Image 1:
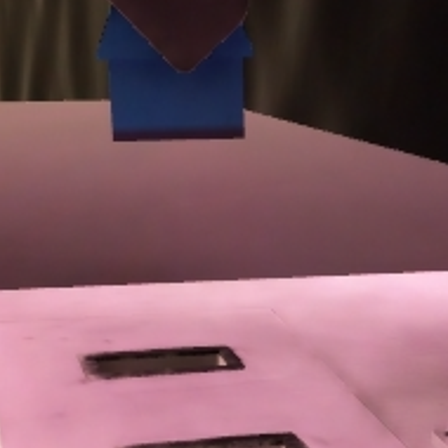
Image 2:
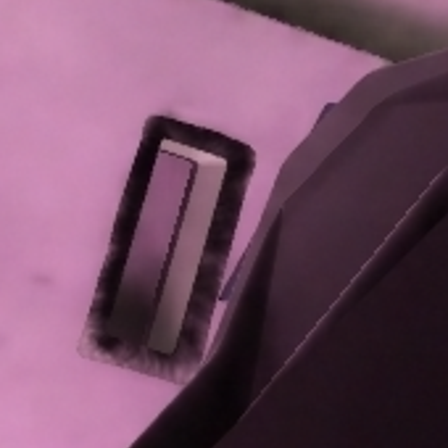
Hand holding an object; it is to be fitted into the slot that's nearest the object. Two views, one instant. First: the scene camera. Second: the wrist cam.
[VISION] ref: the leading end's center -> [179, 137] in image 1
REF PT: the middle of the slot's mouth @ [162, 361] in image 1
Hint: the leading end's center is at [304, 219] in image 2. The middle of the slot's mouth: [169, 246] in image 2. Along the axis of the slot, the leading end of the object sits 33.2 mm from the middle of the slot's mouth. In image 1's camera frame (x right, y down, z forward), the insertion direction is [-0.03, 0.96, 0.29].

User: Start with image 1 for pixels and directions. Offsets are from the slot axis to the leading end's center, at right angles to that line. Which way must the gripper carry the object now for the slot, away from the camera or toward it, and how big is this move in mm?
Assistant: Toward the camera, 1.4 mm.
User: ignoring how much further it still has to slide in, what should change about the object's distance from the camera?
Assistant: make it closer
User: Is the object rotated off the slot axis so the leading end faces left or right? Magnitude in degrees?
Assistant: Right, 3°
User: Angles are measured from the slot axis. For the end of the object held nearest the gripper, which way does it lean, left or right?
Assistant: left
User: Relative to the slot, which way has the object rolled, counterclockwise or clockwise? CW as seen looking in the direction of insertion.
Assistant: Clockwise
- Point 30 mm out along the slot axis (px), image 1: [163, 161]
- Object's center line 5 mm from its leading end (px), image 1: [178, 101]
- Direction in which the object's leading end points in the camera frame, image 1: [0.02, 0.96, 0.27]
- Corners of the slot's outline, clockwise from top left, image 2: [162, 136], [232, 159], [176, 357], [104, 334]
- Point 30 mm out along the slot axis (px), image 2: [290, 252]
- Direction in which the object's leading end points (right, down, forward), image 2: [-0.27, 0.07, 0.96]
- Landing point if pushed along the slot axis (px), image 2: [168, 217]
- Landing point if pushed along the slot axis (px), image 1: [177, 358]
